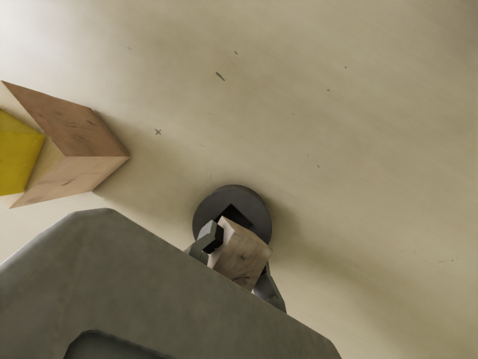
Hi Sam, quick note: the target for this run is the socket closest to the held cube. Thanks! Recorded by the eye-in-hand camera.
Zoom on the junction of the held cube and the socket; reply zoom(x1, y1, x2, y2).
zoom(190, 190, 310, 310)
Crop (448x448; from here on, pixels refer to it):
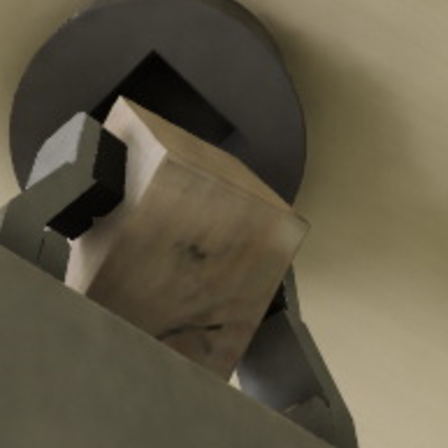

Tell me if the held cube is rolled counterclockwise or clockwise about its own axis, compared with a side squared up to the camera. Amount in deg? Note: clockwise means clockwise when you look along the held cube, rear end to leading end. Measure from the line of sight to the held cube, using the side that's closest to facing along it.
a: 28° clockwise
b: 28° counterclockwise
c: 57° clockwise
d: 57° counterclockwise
b

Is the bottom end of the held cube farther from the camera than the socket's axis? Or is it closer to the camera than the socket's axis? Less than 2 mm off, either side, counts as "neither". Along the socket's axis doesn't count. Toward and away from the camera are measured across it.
neither

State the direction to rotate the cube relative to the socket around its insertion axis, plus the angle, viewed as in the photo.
clockwise, 11°

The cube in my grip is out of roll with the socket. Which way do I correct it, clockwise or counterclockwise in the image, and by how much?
Clockwise, by 11°.

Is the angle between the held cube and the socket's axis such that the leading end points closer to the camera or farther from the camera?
farther

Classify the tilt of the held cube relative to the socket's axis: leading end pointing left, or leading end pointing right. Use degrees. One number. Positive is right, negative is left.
-21

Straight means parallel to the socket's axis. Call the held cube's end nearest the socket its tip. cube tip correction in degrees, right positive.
21

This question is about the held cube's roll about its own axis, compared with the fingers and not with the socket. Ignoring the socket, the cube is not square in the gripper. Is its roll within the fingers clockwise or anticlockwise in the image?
Anticlockwise

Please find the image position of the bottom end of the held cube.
[142, 194]

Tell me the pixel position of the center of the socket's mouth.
[155, 144]

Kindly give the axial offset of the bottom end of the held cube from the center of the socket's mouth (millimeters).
30

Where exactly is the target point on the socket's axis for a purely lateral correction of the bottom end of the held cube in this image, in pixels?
[143, 191]

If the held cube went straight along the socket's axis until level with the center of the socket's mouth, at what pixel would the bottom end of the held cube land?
[154, 146]

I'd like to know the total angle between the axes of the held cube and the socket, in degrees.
23
